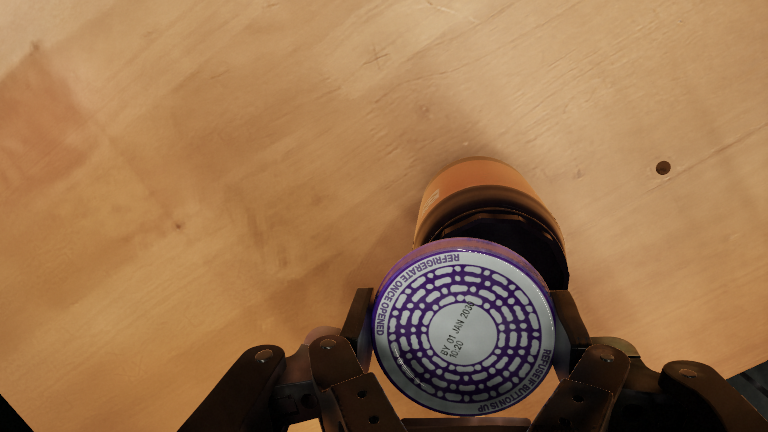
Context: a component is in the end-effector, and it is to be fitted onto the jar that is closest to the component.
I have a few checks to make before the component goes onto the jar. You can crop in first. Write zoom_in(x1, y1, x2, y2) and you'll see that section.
zoom_in(230, 52, 610, 432)
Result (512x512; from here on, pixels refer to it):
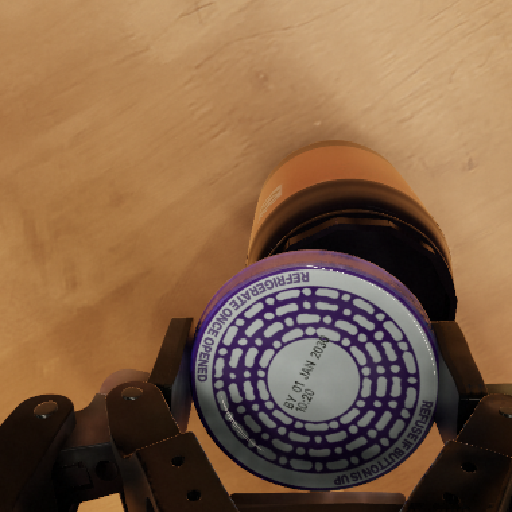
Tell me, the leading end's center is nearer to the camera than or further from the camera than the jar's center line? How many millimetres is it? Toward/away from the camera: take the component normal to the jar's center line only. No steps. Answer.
Further, 2.8 mm
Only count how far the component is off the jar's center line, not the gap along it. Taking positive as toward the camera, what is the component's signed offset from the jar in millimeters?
-2.8 mm
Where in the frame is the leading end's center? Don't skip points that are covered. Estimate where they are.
(312,366)
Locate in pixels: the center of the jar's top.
(355,316)
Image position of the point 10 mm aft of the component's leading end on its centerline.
(313,383)
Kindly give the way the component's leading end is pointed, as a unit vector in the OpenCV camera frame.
[0.13, -0.25, 0.96]
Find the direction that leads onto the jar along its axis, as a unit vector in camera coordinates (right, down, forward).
[0.12, -0.26, 0.96]
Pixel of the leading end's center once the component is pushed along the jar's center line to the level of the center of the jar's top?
(310,330)
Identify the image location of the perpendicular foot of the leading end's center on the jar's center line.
(363,352)
